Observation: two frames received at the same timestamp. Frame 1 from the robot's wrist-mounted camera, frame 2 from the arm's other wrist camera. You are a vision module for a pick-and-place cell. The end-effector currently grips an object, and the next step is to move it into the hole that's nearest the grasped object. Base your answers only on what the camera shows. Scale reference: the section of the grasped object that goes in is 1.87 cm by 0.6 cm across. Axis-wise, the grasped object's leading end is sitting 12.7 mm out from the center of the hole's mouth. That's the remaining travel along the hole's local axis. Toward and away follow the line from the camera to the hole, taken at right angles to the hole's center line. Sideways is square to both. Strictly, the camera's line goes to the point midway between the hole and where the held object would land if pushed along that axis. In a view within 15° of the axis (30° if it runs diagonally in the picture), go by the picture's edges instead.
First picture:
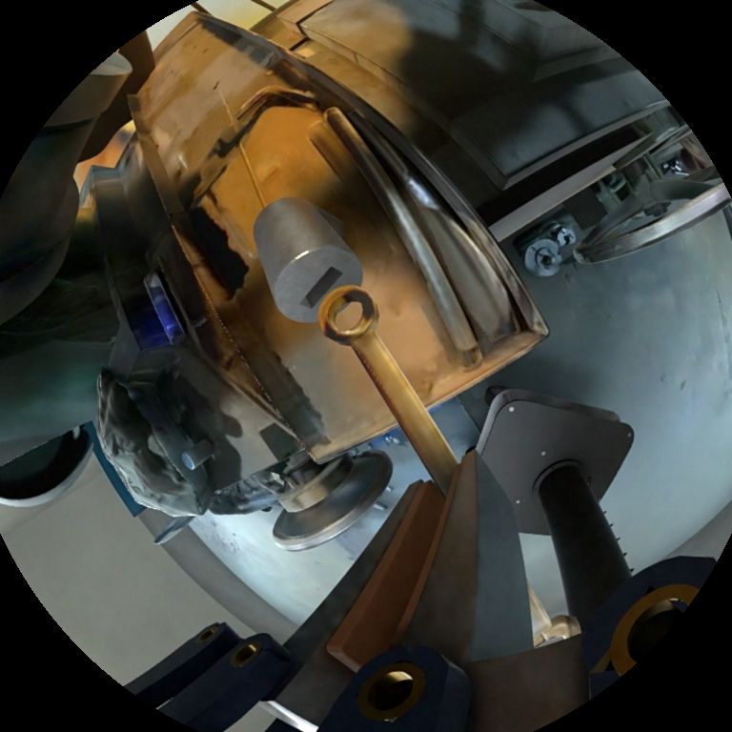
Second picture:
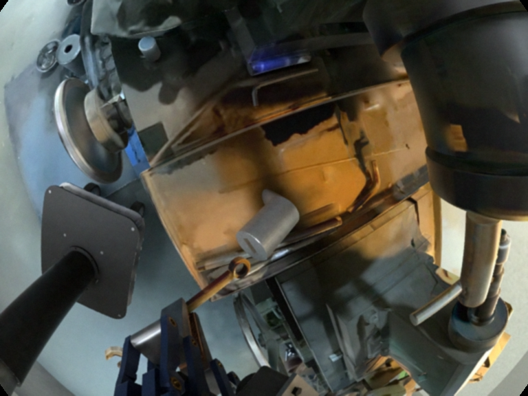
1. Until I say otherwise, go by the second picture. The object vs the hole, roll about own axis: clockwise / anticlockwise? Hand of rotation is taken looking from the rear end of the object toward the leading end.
Clockwise
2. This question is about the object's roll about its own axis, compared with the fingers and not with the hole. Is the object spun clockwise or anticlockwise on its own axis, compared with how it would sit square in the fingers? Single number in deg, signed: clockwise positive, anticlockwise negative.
13
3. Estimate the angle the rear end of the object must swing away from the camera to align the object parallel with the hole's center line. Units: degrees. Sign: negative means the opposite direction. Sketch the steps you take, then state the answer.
If it were straight, the object would be seen about 69° from end-on
It's seen about 77° from end-on
Its rear end leans 77 - 69 = 8° further from the camera, so its leading end points nearer to the camera
Answer: -8
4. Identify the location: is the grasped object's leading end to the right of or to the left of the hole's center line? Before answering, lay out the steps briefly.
Leading end at x=247, y=260, hole at x=250, y=246
Gap along the axis ≈ 12.7 mm
Pushed straight in, it lands at x=256, y=251
Its miss has a component of 7.2 px to the right
Scale that way ≈ 1.11 px/mm
Offset = 7.2 / 1.11 = 6.5 mm
Answer: Right
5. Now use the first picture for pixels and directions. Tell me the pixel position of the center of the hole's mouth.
x=320, y=288
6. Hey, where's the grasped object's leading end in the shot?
x=334, y=295
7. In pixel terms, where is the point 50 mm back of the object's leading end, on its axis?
x=418, y=426
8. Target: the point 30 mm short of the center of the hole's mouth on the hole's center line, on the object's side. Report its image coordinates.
x=352, y=345
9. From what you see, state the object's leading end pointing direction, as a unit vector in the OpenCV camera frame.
[-0.50, -0.81, 0.31]
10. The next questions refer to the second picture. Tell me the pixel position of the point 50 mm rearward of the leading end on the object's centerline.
x=202, y=297
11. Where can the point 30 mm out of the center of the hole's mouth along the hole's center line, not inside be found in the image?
x=228, y=269
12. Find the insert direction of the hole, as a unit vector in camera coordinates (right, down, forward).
[0.59, -0.56, 0.58]
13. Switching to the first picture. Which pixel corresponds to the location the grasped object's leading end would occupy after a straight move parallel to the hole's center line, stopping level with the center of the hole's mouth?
x=322, y=274
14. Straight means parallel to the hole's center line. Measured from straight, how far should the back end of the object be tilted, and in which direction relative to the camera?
11°, toward the camera
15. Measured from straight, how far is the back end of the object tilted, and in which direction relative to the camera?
11°, away from the camera
